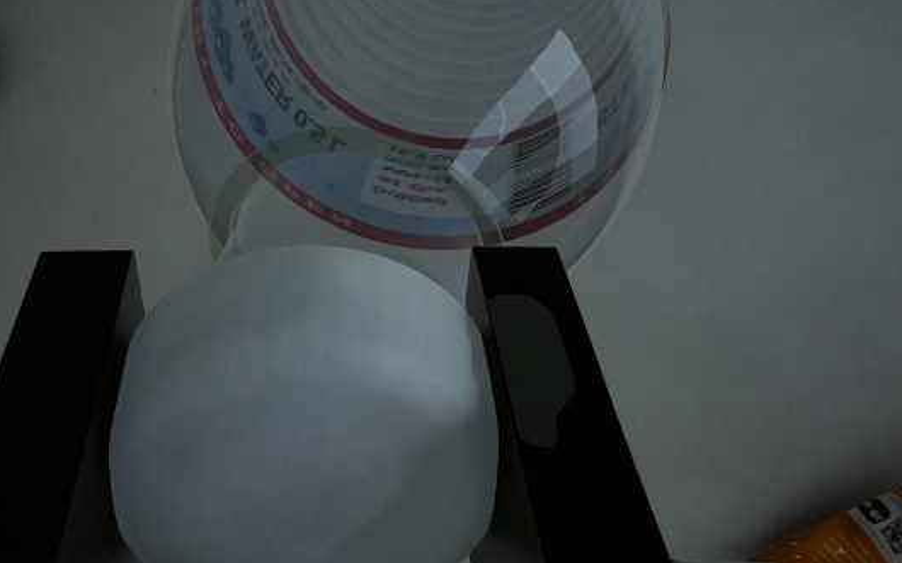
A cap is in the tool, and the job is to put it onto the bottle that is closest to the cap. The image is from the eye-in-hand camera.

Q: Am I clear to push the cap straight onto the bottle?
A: Not yet. Tilt the cap's tail end 12° left and 5° to the far side, pivoting on its leading end. Then push it straight on.
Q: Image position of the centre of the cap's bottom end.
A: [309, 391]
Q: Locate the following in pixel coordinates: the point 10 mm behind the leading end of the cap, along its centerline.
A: [308, 490]
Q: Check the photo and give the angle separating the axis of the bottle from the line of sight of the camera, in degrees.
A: 43°
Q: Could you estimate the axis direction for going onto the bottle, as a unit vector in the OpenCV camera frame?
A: [0.15, -0.58, 0.80]
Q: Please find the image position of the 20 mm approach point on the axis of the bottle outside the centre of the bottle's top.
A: [265, 534]
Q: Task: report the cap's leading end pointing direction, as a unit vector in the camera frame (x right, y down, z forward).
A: [-0.07, -0.57, 0.82]
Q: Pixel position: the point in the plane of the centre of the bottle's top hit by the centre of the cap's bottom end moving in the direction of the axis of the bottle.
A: [327, 339]
